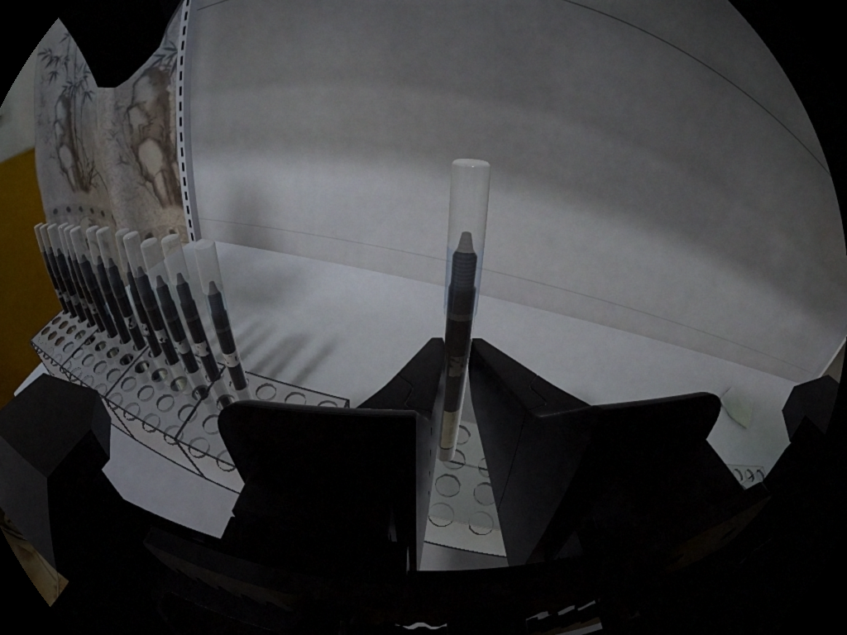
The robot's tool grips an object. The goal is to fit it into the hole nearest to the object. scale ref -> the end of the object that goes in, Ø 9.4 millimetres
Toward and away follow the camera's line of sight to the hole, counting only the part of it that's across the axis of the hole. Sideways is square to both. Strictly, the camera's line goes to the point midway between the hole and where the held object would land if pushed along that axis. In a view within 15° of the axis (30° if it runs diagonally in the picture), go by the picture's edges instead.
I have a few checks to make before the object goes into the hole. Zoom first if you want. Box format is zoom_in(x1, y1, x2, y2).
zoom_in(400, 390, 500, 490)
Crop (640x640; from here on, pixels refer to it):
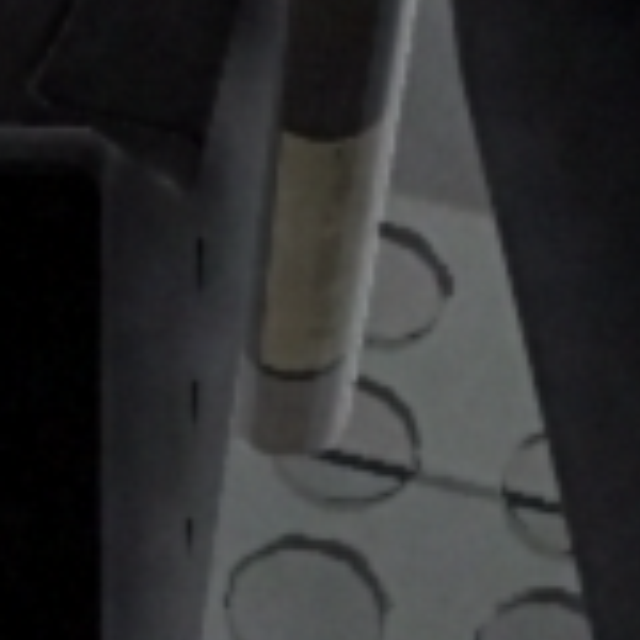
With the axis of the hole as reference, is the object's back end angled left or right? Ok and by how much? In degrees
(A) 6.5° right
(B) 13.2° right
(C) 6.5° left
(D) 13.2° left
C
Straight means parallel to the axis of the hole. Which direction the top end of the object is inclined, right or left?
It is inclined to the left.
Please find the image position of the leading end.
(285, 411)
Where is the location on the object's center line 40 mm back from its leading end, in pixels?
(323, 98)
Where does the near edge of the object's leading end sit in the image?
(264, 461)
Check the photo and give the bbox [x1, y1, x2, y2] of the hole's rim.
[272, 373, 419, 500]
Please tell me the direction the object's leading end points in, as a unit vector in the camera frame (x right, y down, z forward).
[-0.01, 0.81, 0.59]
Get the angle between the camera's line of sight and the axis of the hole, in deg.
31.1°
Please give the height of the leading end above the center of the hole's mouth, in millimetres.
2 mm
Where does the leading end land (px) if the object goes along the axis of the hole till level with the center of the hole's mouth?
(281, 422)
